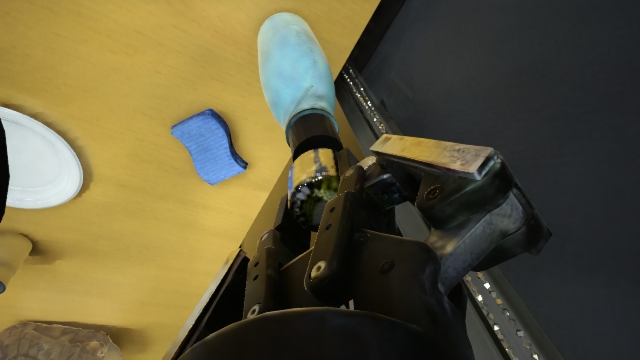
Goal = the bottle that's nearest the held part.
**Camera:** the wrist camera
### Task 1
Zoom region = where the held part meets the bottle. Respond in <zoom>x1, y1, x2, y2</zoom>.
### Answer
<zoom>270, 100, 410, 240</zoom>
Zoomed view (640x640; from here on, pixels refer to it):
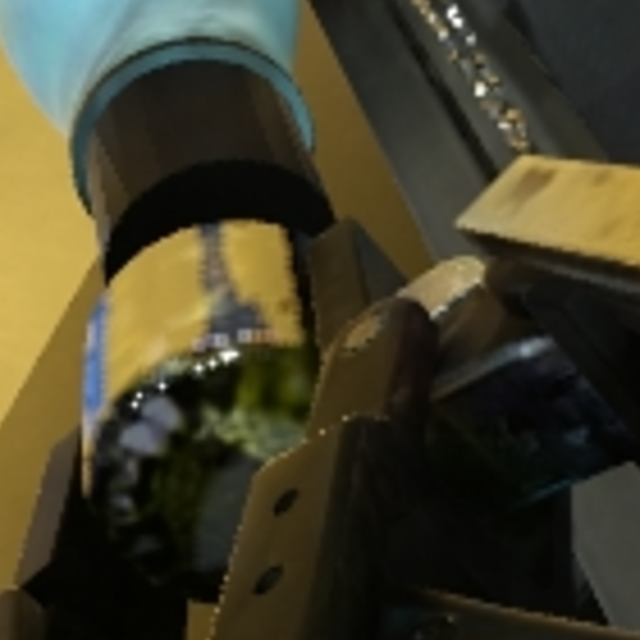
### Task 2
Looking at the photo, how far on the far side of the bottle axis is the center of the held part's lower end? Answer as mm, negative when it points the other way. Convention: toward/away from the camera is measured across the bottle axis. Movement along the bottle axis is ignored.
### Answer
3.8
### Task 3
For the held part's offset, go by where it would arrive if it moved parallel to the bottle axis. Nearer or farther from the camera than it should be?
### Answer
farther
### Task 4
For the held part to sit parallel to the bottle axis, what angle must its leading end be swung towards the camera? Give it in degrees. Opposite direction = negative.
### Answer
7
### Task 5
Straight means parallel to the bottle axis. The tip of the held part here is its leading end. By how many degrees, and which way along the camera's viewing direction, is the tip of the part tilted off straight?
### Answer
7° away from the camera
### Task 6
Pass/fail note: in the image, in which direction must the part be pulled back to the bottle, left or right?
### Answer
Right
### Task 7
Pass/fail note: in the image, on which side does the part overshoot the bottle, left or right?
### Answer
Left
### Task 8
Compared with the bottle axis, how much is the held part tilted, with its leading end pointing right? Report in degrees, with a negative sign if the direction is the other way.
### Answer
4
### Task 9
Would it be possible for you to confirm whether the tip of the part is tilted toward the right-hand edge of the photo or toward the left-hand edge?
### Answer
It is tilted toward the right-hand edge.
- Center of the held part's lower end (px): x=233, y=351
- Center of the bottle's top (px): x=224, y=264
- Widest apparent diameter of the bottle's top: 244 px
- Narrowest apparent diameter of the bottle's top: 195 px
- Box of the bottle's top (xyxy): [101, 158, 343, 360]
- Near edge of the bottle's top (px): x=196, y=162
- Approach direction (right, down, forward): [-0.17, -0.62, 0.76]
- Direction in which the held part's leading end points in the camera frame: [-0.07, -0.54, 0.84]
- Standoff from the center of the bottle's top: 14.1 mm
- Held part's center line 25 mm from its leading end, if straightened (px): x=269, y=480
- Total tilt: 9°
